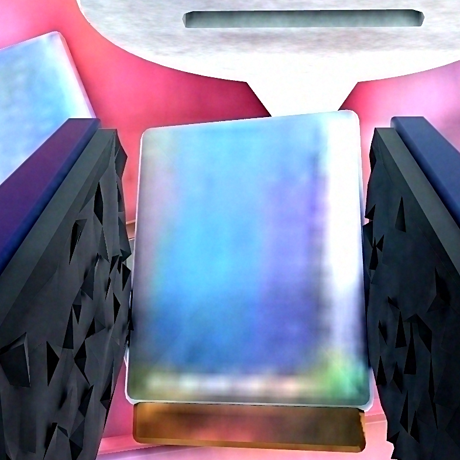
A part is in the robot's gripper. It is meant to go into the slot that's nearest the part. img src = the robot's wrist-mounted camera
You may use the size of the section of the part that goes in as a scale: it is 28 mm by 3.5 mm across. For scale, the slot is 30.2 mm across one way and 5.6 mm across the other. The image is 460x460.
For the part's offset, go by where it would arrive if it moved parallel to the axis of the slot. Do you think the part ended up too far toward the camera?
No
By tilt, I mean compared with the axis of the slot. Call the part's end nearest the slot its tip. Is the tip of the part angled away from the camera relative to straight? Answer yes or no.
yes
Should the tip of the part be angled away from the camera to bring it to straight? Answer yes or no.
no
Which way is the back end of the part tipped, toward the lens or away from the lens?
Toward the lens
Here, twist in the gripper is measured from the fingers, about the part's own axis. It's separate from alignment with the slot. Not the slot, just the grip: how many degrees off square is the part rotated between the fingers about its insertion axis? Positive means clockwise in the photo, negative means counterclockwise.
-7°
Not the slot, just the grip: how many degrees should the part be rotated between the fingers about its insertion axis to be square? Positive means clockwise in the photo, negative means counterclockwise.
7°
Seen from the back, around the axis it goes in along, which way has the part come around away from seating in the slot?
Counterclockwise
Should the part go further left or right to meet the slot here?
right
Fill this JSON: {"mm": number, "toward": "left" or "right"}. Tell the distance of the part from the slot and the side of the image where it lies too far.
{"mm": 6.2, "toward": "left"}
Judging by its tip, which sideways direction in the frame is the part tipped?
Left
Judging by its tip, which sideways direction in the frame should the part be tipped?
Right
